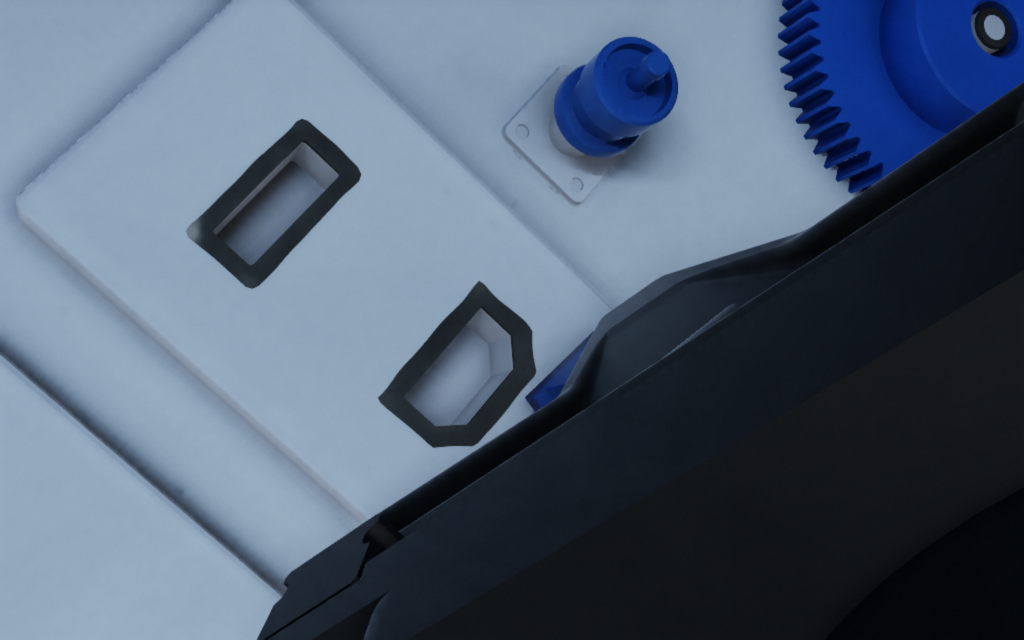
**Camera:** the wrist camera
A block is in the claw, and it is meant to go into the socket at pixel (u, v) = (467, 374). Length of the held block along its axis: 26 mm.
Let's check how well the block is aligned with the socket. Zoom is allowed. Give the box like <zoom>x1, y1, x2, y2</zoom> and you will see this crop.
<zoom>390, 160, 870, 640</zoom>
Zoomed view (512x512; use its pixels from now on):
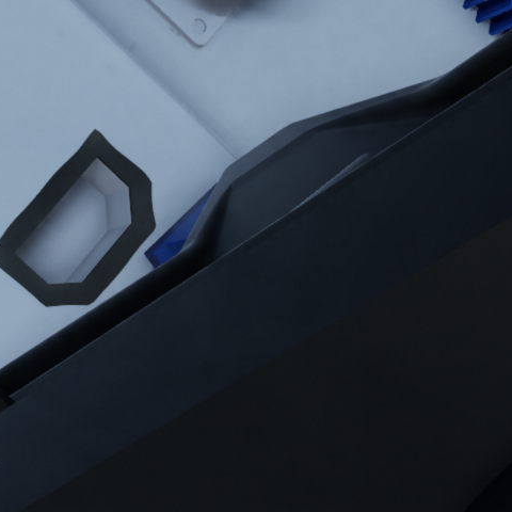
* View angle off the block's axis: 34.9 deg
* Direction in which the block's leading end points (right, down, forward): [-0.52, 0.16, 0.84]
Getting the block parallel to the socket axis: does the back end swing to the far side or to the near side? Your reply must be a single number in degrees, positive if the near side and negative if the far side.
11.4
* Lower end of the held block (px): [197, 239]
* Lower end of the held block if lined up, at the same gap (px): [91, 225]
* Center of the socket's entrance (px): [82, 228]
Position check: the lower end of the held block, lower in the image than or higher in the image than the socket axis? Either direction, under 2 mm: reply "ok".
Lower
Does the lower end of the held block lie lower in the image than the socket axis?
Yes
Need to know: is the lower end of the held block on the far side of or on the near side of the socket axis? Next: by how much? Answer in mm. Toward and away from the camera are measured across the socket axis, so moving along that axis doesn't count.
14.3 mm to the far side
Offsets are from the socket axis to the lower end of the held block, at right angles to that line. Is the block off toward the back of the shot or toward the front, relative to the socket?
Toward the back
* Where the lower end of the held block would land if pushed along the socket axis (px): [185, 242]
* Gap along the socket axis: 4.3 mm
